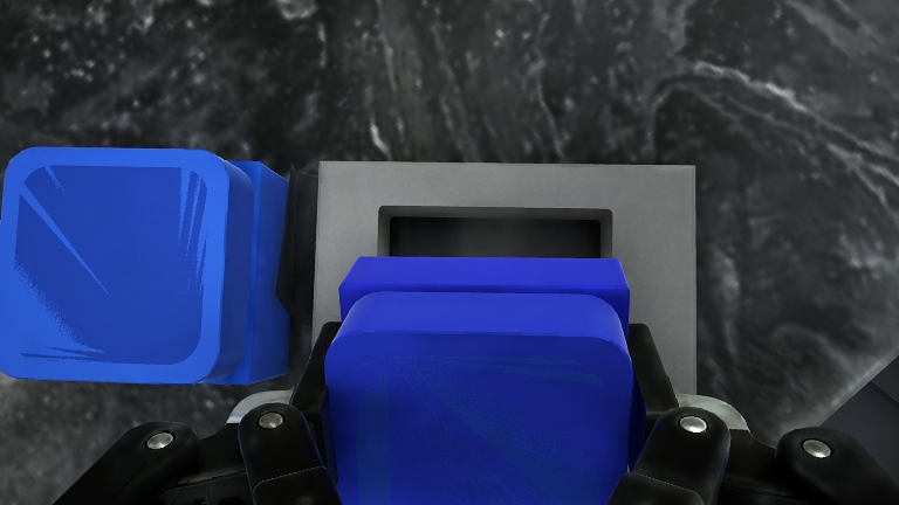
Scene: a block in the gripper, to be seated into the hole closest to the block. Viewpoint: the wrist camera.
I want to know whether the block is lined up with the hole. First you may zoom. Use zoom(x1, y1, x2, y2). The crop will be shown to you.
zoom(220, 65, 660, 505)
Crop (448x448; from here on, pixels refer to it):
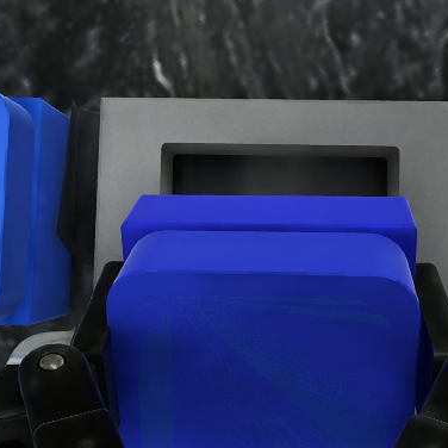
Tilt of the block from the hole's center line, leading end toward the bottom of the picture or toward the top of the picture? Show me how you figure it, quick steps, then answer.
Leading end at x=271, y=315
30 mm back along its center line: x=264, y=384
If it were straight, that would be at x=270, y=326
The difference has a component of 60.2 px toward the bottom of the picture
At about 4.85 px/mm, that's 60.2 / 4.85 = 12.4 mm
Its rear end leans asin(12.4 / 30) = 24° that way, so its leading end points toward the top of the picture
Final answer: up
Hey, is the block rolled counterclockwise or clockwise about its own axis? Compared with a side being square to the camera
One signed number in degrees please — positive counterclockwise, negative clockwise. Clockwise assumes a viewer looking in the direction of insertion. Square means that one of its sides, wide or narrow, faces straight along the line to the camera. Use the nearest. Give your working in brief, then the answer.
Across its leading end, its midline runs from x=146, y=312 to x=401, y=318
Square to the camera, that would run from x=146, y=300 to x=400, y=331
So it's rolled about 6° counterclockwise
Final answer: 6
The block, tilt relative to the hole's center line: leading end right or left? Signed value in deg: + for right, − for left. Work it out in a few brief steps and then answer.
Leading end at x=271, y=315
30 mm back along its center line: x=264, y=384
If it were straight, that would be at x=270, y=326
The difference has a component of 6.5 px left
At about 4.78 px/mm, that's 6.5 / 4.78 = 1.4 mm
Its rear end leans asin(1.4 / 30) = 3° that way, so its leading end points right
Final answer: 3
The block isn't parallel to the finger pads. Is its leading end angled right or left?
right
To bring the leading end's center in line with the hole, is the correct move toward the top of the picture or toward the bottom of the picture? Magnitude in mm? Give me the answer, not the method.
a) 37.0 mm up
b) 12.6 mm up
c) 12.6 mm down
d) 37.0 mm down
b
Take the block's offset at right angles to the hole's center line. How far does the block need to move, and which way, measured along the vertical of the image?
12.6 mm toward the top
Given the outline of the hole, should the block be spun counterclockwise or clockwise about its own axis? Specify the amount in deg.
clockwise, 1 degree
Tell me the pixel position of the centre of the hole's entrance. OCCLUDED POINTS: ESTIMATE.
x=277, y=263
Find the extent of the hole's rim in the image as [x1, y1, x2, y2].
[153, 142, 399, 391]
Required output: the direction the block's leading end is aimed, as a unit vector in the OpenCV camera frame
[0.10, -0.33, 0.94]
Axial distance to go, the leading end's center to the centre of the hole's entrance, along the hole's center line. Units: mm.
Can't tell exactly when looking along the axis: about 0 to 18 mm. A side view would settle it.
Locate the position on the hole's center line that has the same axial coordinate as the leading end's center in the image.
x=276, y=264
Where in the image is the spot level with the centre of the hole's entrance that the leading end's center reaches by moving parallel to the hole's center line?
x=272, y=311
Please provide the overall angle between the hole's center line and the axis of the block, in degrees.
25 degrees
